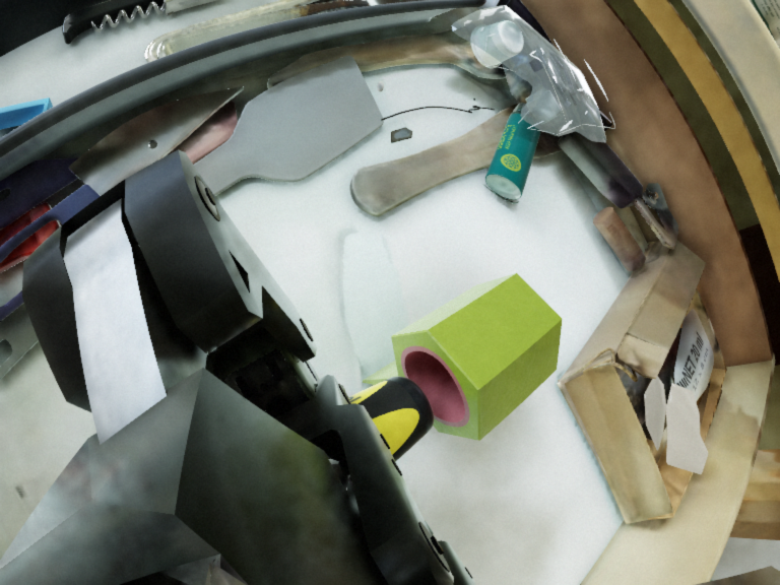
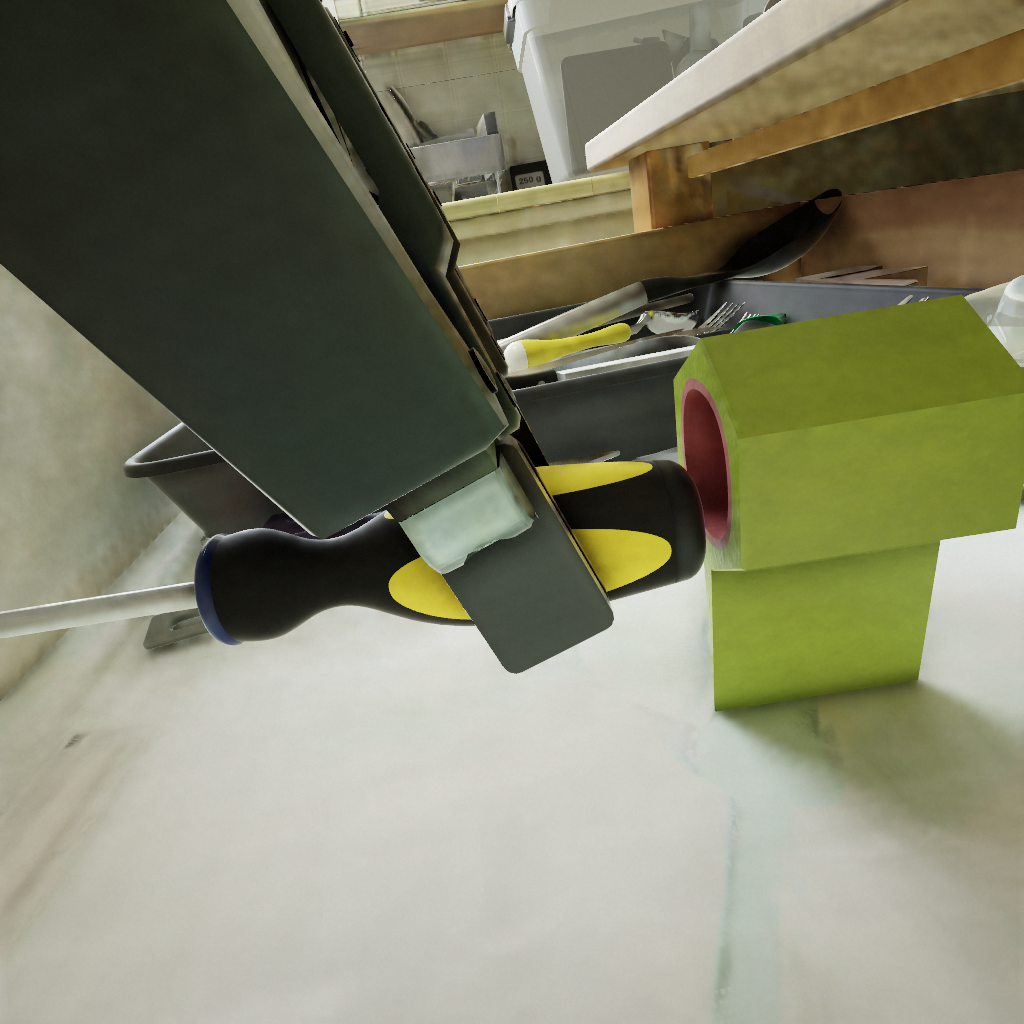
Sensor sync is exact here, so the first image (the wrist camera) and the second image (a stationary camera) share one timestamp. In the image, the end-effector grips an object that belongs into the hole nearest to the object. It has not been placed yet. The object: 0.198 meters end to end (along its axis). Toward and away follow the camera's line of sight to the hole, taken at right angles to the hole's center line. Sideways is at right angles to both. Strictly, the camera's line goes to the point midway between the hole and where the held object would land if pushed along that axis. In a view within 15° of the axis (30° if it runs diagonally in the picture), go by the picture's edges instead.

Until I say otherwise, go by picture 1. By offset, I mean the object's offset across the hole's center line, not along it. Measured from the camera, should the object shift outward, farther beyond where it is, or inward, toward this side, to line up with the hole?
Inward

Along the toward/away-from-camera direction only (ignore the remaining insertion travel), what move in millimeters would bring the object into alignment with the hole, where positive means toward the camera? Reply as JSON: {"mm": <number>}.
{"mm": 9.7}
